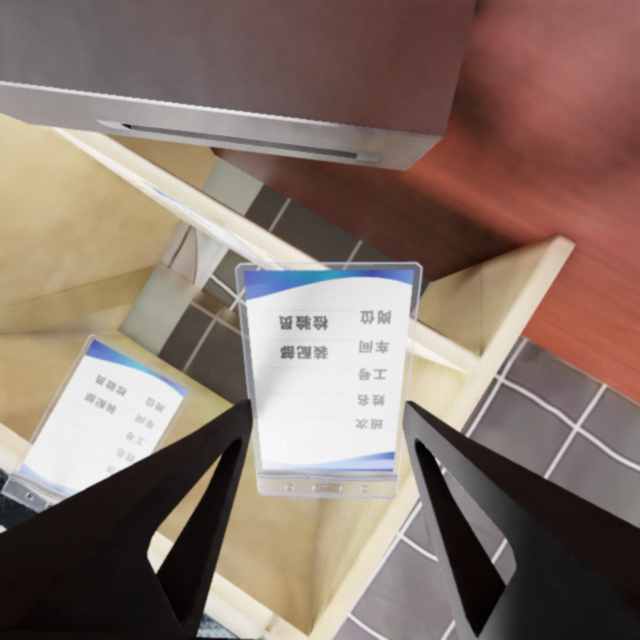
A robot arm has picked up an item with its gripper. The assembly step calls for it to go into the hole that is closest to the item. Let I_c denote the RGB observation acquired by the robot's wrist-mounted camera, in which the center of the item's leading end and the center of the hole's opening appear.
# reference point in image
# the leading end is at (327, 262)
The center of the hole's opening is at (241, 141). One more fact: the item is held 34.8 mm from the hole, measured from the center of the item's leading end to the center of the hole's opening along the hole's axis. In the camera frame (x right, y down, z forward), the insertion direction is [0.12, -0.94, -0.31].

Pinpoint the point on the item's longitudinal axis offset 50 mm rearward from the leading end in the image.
(327, 380)

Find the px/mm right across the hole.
3.2

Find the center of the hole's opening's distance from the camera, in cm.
10.1 cm

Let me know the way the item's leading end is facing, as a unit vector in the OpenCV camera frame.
[-0.01, -0.96, -0.29]

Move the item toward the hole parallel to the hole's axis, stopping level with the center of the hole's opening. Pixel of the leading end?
(341, 154)

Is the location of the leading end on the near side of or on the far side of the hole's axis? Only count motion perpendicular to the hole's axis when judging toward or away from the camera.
near side

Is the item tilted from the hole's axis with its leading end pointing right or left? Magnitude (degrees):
left, 7°

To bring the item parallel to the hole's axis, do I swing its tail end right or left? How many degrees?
left, 7°

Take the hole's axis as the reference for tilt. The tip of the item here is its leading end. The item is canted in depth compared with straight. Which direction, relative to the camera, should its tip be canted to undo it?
Toward the camera

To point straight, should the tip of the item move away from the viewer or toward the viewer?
toward

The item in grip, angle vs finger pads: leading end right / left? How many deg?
0°
